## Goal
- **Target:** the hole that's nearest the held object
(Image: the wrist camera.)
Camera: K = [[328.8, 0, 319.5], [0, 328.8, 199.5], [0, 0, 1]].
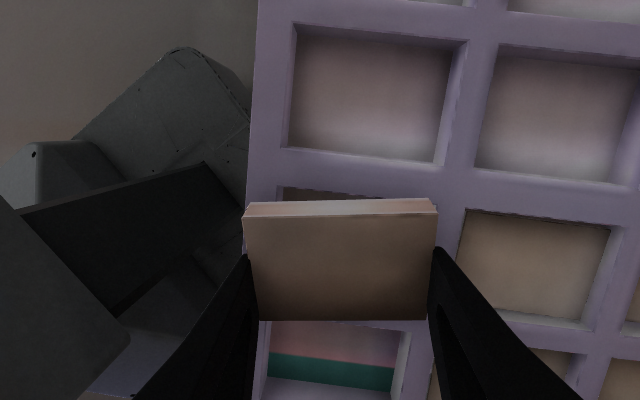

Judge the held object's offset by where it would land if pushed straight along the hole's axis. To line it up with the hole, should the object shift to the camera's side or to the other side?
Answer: the other side

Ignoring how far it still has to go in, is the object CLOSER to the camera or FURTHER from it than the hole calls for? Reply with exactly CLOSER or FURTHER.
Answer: CLOSER

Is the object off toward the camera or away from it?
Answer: toward

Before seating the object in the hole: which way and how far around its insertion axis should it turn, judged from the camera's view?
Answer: clockwise 9°

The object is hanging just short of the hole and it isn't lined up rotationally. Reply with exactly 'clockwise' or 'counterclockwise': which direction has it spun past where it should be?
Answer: counterclockwise

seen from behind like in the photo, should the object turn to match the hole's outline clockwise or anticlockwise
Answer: clockwise

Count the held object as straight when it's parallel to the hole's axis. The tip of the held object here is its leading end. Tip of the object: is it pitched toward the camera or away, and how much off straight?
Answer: Toward, 13°

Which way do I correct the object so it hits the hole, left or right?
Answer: right

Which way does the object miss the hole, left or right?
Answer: left
